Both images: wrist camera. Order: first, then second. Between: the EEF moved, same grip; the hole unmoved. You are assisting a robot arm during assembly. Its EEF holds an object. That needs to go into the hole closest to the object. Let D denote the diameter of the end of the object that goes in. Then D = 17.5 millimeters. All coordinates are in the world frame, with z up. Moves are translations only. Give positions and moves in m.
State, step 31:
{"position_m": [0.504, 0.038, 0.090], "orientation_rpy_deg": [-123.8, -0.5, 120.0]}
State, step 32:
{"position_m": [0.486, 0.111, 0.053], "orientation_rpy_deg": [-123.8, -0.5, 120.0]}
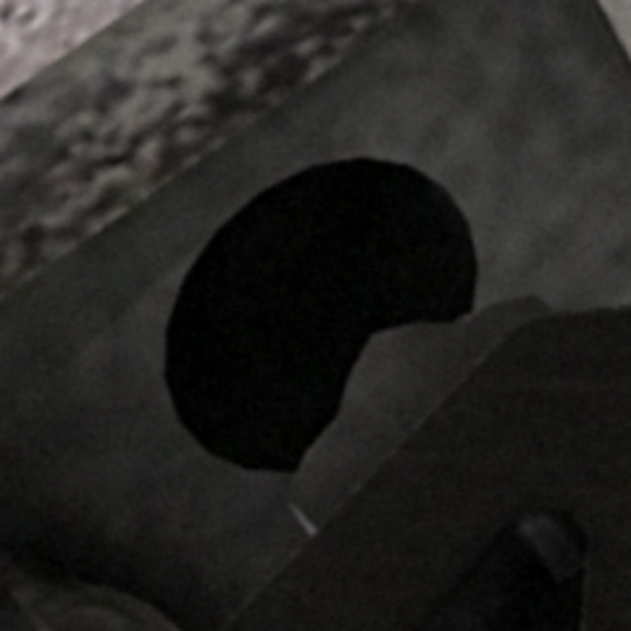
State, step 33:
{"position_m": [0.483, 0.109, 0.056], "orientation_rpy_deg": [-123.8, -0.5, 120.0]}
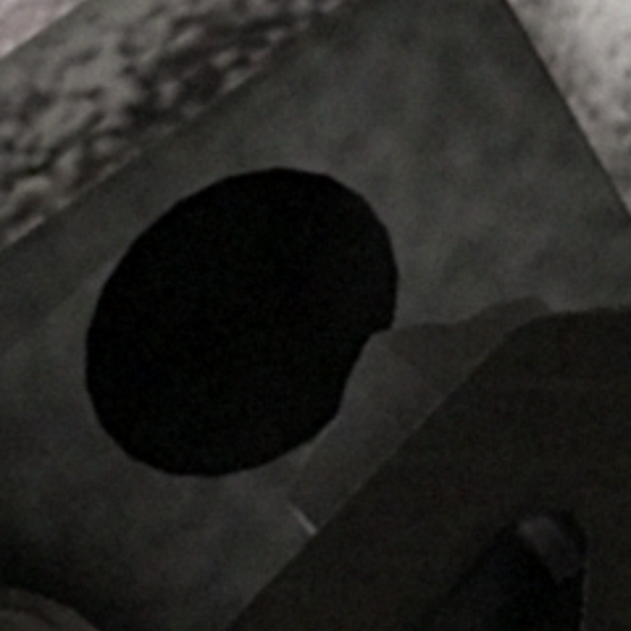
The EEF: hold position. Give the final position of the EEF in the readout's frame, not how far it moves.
[0.483, 0.109, 0.056]
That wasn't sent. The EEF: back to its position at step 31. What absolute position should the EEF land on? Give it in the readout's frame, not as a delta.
[0.504, 0.038, 0.090]
